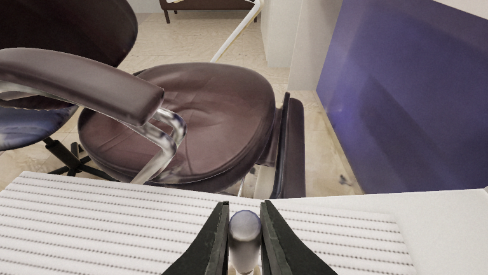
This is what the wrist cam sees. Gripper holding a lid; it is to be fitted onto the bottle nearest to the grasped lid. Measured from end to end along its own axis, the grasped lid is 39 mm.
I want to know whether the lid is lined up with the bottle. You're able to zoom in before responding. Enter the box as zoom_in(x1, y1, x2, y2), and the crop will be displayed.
zoom_in(200, 175, 300, 275)
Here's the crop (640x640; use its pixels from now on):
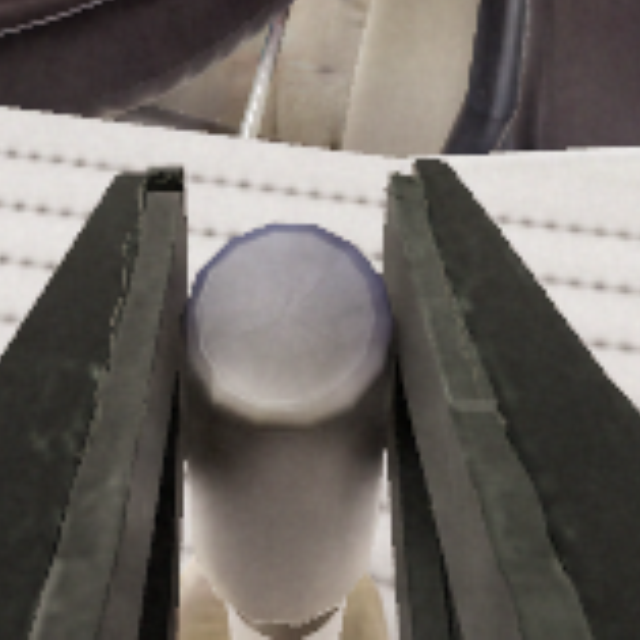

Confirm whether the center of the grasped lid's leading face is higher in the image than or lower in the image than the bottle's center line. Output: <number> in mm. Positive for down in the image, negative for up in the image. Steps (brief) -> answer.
Leading end at [283, 521], bottle at [285, 563]
Gap along the axis ≈ 14.0 mm
Pushed straight on, it lands at [284, 561]
Its miss has a component of 2.0 px up in the image
Scale that way ≈ 12.56 px/mm
Offset = 2.0 / 12.56 = 0.2 mm
Answer: -0.2

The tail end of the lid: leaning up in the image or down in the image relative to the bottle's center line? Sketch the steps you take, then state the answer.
Leading end at [283, 521]
30 mm back along its center line: [287, 370]
If it were straight, that would be at [282, 405]
The difference has a component of 36.2 px up in the image
At about 15.65 px/mm, that's 36.2 / 15.65 = 2.3 mm
Its tail end leans asin(2.3 / 30) = 4° that way, so its leading end points down in the image
Answer: up

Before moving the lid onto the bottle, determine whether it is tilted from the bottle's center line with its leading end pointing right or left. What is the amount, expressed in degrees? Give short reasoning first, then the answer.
Leading end at [283, 521]
30 mm back along its center line: [287, 370]
If it were straight, that would be at [282, 405]
The difference has a component of 4.9 px right
At about 14.71 px/mm, that's 4.9 / 14.71 = 0.3 mm
Its tail end leans asin(0.3 / 30) = 1° that way, so its leading end points left
Answer: 1° left
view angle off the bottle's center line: 12°
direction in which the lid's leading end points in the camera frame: [-0.01, 0.75, 0.66]
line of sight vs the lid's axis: 17°
